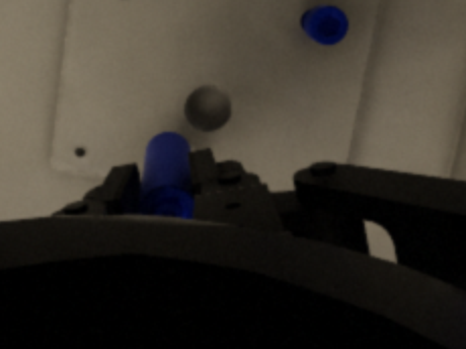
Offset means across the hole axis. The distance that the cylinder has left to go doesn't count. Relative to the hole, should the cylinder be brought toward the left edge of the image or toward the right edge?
It should be brought toward the right edge.
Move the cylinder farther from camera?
No
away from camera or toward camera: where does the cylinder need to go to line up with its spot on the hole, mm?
toward camera, 11 mm
